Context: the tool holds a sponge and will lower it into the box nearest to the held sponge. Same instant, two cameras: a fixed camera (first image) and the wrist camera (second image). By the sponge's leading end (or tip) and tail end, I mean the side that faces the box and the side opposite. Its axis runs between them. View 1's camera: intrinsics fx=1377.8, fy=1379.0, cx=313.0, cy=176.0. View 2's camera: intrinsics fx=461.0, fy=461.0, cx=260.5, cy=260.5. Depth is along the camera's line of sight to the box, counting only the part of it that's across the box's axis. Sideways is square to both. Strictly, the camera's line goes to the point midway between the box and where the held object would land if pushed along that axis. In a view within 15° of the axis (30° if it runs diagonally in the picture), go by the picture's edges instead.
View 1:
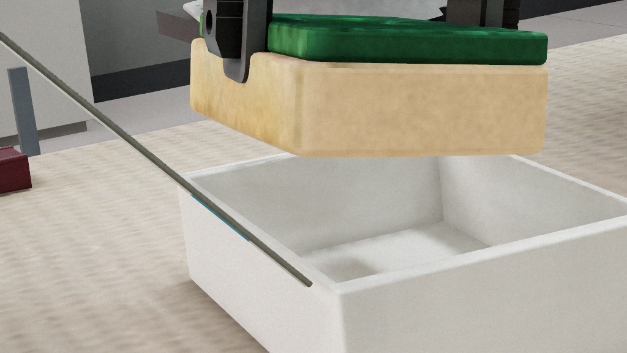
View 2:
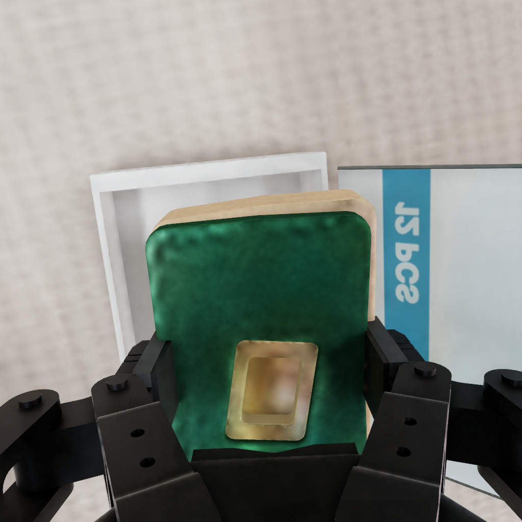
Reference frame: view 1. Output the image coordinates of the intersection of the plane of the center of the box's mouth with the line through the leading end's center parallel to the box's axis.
(358, 198)

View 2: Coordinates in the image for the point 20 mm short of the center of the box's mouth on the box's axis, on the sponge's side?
(237, 351)

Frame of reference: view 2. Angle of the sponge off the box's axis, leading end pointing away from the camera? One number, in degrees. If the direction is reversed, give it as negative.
0

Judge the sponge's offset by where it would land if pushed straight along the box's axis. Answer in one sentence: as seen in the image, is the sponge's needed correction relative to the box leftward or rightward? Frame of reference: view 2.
Its needed correction is leftward.

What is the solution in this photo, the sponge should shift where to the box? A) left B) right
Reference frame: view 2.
A

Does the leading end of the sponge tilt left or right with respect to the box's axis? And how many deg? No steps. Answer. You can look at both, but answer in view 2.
11 deg right

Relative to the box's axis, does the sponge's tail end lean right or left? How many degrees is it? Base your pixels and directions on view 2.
11 deg left

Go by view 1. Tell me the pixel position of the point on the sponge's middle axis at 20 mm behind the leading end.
(354, 57)

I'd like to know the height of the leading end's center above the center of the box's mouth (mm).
20

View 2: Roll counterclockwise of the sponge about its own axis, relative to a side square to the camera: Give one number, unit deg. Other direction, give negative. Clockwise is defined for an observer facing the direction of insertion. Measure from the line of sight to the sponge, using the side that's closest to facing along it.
1

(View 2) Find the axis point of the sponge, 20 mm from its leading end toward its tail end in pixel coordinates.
(267, 373)

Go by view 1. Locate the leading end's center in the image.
(351, 129)

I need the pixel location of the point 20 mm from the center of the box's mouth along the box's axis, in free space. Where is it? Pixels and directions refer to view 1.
(386, 122)

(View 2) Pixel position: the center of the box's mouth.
(231, 331)

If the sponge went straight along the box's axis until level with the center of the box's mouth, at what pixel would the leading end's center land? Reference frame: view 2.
(256, 326)

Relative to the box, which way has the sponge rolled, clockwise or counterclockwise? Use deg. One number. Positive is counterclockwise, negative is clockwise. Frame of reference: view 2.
-1

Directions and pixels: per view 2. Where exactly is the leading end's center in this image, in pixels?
(266, 345)

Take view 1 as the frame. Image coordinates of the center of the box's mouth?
(393, 190)

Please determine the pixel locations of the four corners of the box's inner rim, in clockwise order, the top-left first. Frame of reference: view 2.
(99, 191), (324, 171), (336, 443), (145, 479)
